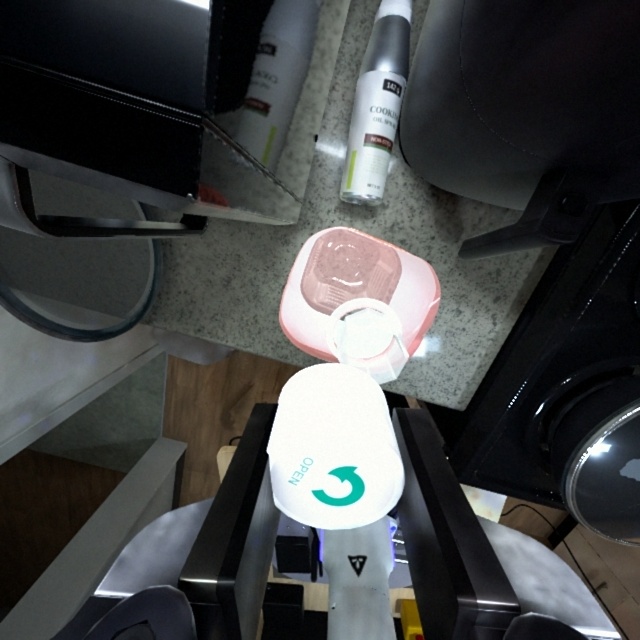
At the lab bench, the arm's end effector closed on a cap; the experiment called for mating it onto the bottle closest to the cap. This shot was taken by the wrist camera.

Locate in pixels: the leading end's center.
(332, 409)
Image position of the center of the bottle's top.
(372, 356)
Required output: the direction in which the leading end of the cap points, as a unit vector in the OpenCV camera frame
[0.06, -0.33, 0.94]
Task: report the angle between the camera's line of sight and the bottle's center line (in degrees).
28.3°
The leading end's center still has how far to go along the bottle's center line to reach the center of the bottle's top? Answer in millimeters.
20.4 mm
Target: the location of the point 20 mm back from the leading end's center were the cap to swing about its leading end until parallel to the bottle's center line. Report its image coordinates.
(330, 470)
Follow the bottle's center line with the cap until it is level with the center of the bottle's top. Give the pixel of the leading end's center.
(333, 372)
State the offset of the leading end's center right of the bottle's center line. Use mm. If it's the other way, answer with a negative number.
-14.8
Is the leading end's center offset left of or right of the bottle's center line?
Left
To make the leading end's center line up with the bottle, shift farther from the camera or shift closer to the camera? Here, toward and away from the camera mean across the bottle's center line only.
Closer
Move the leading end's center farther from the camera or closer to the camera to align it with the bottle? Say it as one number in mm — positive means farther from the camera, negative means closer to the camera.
-4.7
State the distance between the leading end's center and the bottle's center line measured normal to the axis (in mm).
15.5 mm
